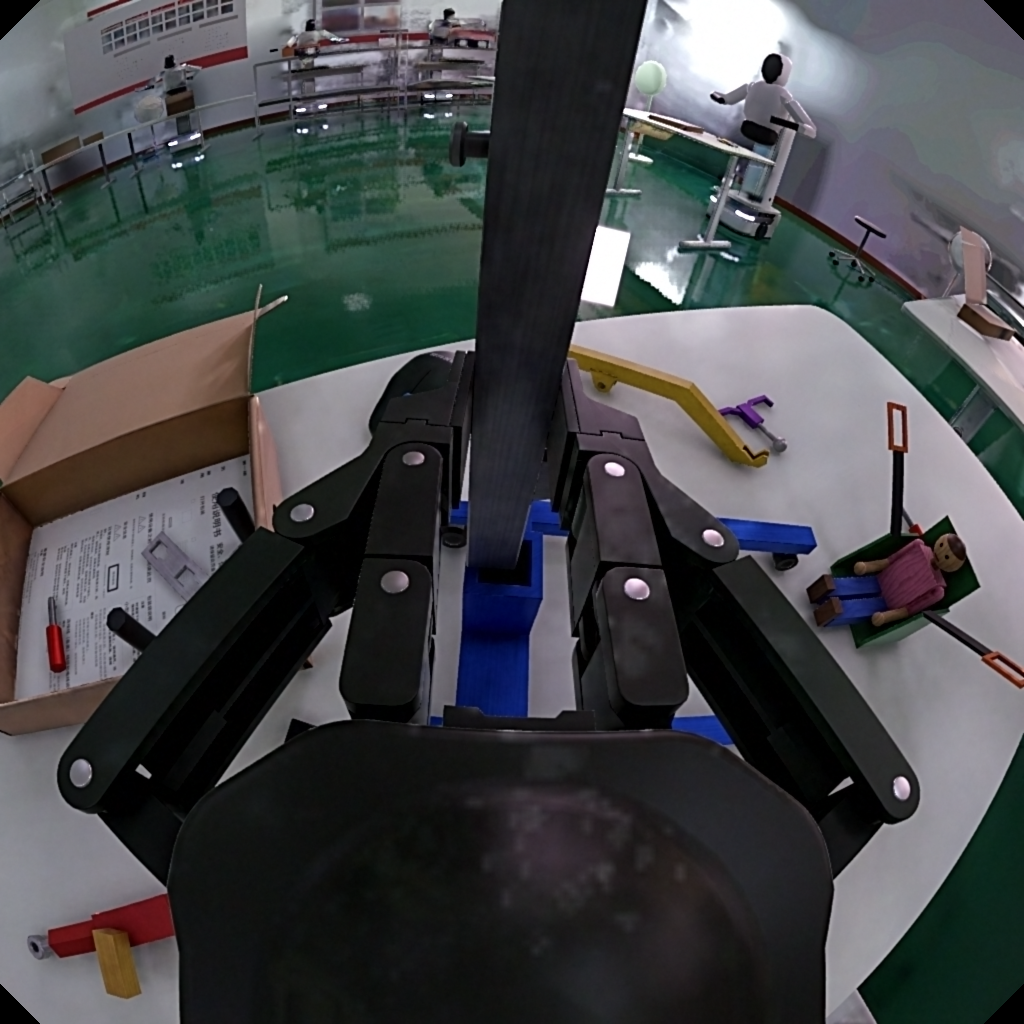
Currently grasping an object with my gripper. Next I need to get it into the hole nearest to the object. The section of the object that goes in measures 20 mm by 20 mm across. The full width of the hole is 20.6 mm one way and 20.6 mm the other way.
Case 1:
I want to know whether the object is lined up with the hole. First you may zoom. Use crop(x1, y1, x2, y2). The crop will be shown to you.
crop(430, 440, 640, 650)
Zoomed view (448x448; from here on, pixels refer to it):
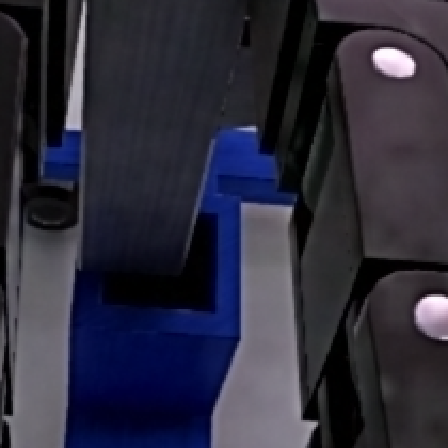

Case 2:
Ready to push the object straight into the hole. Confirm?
Not yet. Swing the object's tail end 4 degrees farther from the camera, pivoting on its lower end. Shift the object 6.1 mm right and 4.5 mm closer to the camera. Then push it straight in.

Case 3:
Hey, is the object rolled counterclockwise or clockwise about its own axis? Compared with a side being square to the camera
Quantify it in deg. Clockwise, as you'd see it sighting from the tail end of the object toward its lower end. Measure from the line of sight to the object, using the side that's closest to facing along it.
Counterclockwise, 4 degrees
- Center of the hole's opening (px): (159, 258)
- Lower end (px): (131, 229)
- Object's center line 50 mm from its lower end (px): (151, 79)
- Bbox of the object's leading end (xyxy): [76, 180, 184, 279]
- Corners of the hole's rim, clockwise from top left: (108, 207), (215, 216), (213, 311), (100, 302)
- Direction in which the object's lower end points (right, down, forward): [-0.10, 0.52, 0.85]
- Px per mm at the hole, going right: 5.2
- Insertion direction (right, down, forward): [-0.10, 0.58, 0.81]
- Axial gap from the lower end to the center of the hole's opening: 1.7 mm
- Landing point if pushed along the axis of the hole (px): (131, 233)
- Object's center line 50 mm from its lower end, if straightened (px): (153, 60)
